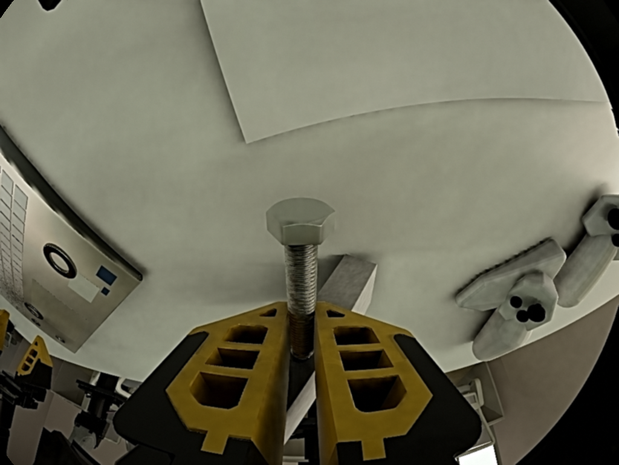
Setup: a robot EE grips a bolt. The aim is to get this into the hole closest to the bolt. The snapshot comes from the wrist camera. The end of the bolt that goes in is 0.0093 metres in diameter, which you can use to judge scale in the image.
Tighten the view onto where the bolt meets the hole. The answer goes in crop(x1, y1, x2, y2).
crop(250, 270, 360, 380)
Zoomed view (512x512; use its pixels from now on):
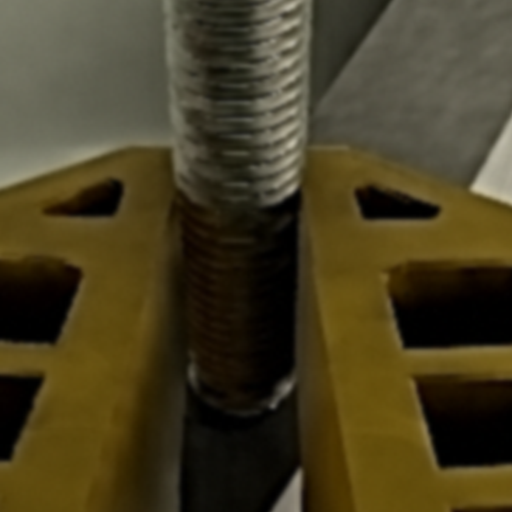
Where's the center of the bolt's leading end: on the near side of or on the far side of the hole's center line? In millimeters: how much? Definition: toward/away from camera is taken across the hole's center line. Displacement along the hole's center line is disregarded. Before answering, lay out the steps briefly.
Leading end at (243, 376), hole at (229, 380)
Gap along the axis ≈ 4.6 mm
Pushed straight in, it lands at (247, 398)
Its miss has a component of 21.5 px to the near side
Scale that way ≈ 9.72 px/mm
Offset = 21.5 / 9.72 = 2.2 mm
=> near side, 2.2 mm
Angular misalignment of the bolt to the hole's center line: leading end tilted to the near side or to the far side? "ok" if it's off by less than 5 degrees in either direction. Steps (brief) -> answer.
If it were straight, the bolt would be seen about 27° from end-on
It's seen about 34° from end-on
Its back end leans 34 - 27 = 7° to the far side, so its leading end points to the near side
=> near side
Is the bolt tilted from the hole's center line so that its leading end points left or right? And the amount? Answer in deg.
left, 5 degrees
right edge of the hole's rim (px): (286, 369)
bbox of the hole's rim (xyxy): [172, 331, 287, 431]
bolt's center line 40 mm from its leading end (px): (237, 21)
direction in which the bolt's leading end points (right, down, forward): [-0.01, 0.87, 0.50]
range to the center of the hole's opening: 11.2 cm
